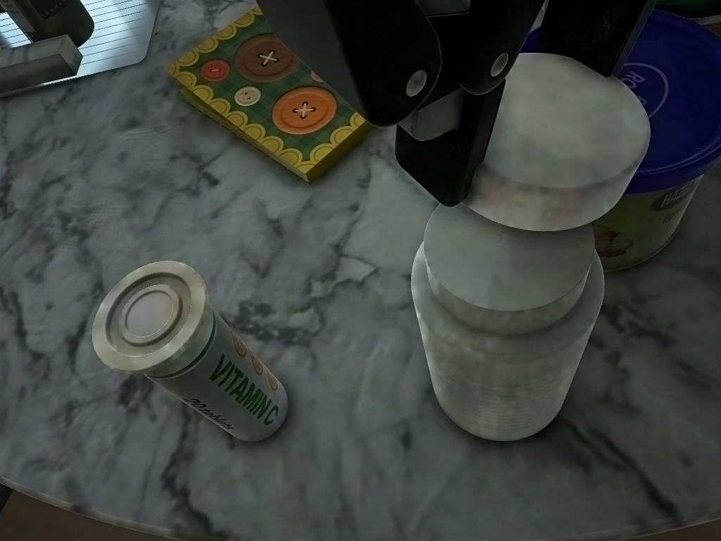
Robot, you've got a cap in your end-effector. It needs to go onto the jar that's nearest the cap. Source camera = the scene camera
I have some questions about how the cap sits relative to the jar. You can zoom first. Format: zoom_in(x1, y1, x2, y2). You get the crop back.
zoom_in(340, 50, 710, 420)
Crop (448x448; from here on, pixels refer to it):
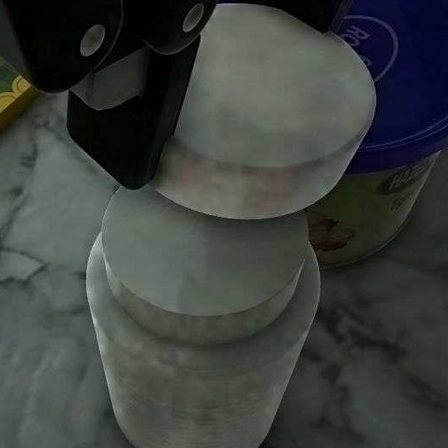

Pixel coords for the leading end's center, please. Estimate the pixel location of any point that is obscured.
(231, 129)

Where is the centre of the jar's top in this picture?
(201, 227)

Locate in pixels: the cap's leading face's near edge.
(225, 219)

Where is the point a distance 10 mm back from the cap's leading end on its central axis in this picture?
(243, 92)

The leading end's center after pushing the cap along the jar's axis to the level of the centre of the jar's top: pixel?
(228, 154)

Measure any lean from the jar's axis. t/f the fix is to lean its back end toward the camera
true

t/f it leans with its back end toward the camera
false

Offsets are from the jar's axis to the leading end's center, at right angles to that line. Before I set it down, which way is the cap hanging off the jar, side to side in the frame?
Right

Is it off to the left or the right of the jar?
right

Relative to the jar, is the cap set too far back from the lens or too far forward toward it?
Too far back from the lens, 20.1 mm.

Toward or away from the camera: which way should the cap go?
Toward the camera

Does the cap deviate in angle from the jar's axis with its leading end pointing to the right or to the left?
Left

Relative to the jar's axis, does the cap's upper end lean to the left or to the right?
Right

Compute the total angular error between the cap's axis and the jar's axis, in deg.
9°
